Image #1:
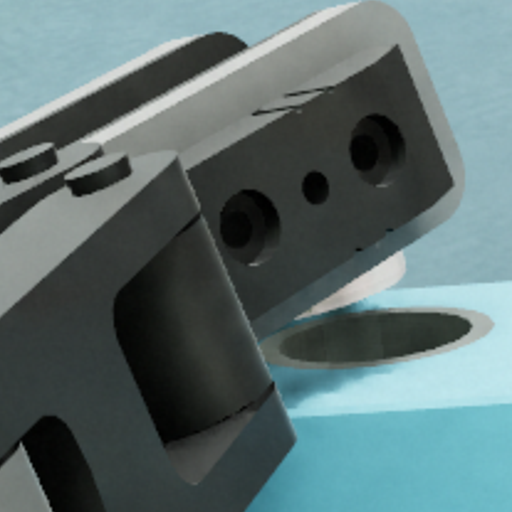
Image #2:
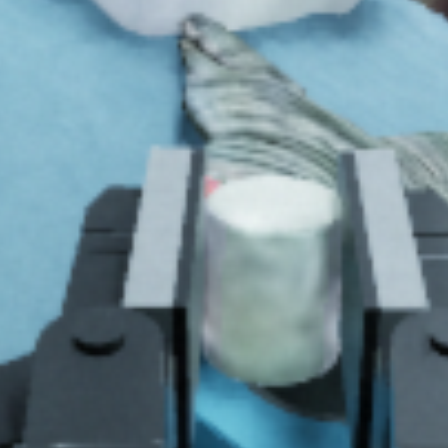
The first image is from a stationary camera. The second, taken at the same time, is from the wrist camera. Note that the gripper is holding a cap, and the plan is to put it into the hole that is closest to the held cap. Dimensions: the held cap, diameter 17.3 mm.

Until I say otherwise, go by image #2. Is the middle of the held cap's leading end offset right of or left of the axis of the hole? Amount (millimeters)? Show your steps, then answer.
Leading end at (271, 353), hole at (325, 381)
Gap along the axis ≈ 2.8 mm
Pushed straight in, it lands at (267, 373)
Its miss has a component of 58.0 px left
Scale that way ≈ 7.75 px/mm
Offset = 58.0 / 7.75 = 7.5 mm
Answer: 7.5 mm left
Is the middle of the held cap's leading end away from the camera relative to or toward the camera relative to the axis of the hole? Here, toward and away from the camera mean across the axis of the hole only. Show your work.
Image #2: leading end at (271, 353), hole at (325, 381)
Image #1: leading end at (320, 300), hole at (375, 336)
Let g be the gap along the axis, d the offset away from image #2's camera, and s the offset to the right in image #2
s ≈ -7.5 mm
In image #2 it looks 2.2 mm out along the axis: 0.91 g + 0.42 d + 0.01 s = 2.2
In image #1 it looks -4.8 mm across the axis (right is positive): 0.83 d + 0.55 s = -4.8
Solving: g = 2.9 mm, d = -0.8 mm
Answer: Toward
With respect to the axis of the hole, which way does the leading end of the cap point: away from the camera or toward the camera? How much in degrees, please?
6 degrees away
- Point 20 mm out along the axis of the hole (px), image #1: (350, 128)
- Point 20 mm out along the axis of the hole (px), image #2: (353, 239)
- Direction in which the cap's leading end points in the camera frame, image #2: [-0.04, 0.93, 0.36]
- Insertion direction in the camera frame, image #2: [-0.18, 0.95, 0.27]
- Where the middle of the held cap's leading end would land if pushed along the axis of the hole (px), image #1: (324, 328)
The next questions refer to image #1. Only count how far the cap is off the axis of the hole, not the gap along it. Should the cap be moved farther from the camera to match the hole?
No
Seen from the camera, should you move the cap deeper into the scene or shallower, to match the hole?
Shallower
